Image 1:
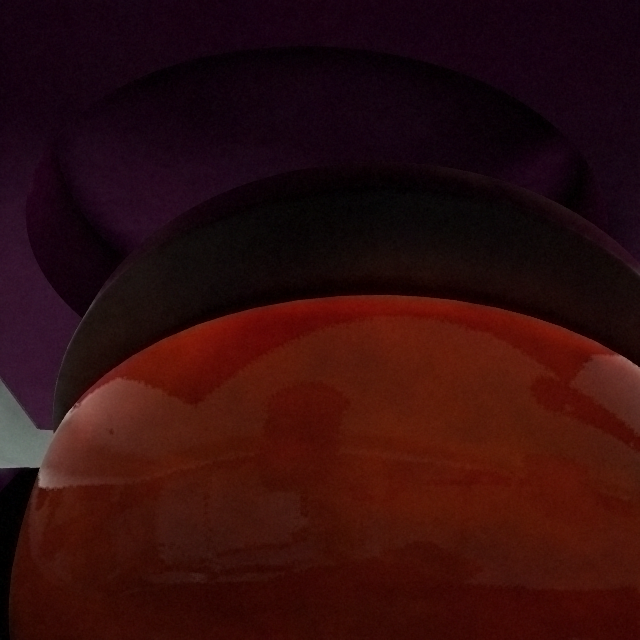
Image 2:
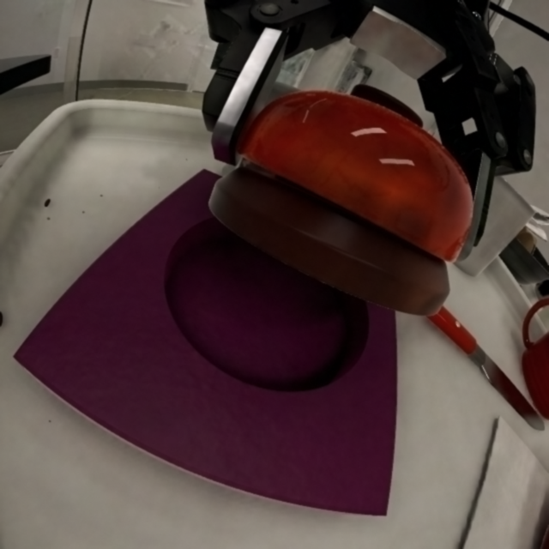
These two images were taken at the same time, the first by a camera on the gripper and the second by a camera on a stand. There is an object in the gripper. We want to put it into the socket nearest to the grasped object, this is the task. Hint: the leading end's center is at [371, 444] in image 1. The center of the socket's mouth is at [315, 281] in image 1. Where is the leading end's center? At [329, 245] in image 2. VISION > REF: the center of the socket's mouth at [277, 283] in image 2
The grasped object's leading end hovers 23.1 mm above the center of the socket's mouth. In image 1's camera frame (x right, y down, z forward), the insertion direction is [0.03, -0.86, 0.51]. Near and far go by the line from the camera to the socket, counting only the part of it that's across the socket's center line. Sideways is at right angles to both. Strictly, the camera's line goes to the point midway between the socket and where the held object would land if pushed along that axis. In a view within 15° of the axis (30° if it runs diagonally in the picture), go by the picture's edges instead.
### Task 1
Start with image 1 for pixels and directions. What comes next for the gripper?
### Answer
Tilt the object's tail end 24° to the far side, pivoting on its leading end. Move the object 7.4 mm left. Then guide it straight in.
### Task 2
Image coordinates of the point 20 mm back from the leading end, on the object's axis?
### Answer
[371, 595]
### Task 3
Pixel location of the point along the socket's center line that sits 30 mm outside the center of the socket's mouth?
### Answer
[306, 498]
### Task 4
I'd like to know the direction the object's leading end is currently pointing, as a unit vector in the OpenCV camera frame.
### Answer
[0.06, -0.58, 0.81]
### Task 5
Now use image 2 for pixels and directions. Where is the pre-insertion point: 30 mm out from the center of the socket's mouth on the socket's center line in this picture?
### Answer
[316, 215]
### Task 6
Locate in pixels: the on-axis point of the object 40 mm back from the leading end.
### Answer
[383, 120]
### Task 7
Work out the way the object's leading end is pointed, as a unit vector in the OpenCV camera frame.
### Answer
[-0.37, 0.86, 0.34]
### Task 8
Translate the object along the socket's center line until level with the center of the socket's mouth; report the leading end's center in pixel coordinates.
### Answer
[296, 292]
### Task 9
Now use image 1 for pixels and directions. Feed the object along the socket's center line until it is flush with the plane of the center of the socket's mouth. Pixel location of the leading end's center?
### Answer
[369, 284]
